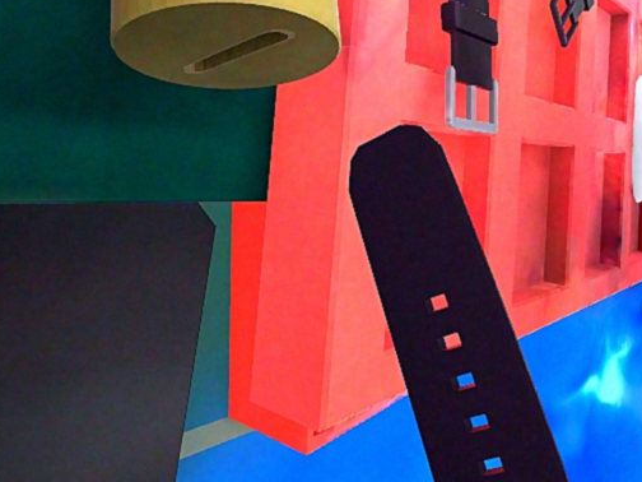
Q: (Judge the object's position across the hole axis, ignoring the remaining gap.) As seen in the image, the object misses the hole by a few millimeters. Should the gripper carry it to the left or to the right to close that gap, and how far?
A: To the left, 23.9 mm
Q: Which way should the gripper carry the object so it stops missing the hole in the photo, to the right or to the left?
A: It should carry it to the left.
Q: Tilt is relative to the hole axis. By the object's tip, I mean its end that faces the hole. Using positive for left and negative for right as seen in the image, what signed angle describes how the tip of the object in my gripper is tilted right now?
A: 11°
